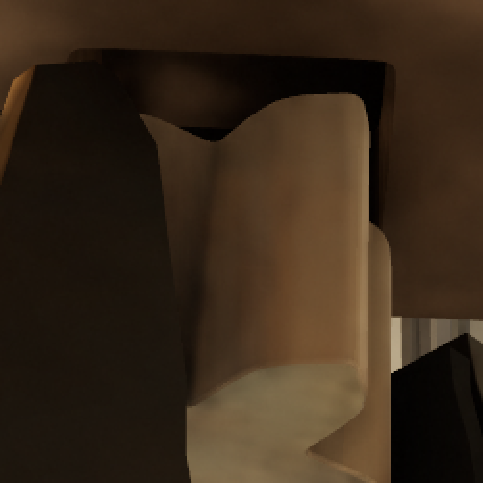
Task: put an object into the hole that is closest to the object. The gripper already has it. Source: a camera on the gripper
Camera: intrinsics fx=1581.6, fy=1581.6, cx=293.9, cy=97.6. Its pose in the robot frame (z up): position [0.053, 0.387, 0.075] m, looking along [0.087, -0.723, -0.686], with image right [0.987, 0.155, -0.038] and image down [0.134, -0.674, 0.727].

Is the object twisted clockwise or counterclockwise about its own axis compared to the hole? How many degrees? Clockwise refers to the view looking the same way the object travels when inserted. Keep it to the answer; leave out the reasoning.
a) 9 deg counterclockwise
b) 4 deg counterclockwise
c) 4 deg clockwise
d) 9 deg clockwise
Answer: a
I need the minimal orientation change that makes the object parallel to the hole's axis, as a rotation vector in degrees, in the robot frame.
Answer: [-1, 0, 0]
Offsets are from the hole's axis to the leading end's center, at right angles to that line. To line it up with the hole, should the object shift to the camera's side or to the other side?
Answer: the camera's side
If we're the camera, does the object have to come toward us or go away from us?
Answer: toward us
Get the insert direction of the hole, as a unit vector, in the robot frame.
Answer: [0.00, 0.00, -1.00]
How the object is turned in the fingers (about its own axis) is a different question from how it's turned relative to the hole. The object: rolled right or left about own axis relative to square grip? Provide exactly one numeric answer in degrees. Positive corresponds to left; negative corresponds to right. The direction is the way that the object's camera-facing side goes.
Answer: -35
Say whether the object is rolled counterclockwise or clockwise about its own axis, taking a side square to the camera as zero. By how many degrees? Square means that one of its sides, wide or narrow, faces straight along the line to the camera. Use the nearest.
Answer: Counterclockwise, 13 deg
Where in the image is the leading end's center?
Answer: (229, 195)
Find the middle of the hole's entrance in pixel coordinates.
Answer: (232, 158)
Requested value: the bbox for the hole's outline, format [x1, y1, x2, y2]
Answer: [64, 46, 398, 257]
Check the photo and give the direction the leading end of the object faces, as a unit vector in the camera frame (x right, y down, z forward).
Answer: [0.04, -0.74, 0.67]
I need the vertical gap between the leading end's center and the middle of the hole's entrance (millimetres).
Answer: 2.2 mm
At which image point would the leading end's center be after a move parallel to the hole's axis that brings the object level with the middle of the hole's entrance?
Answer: (231, 175)
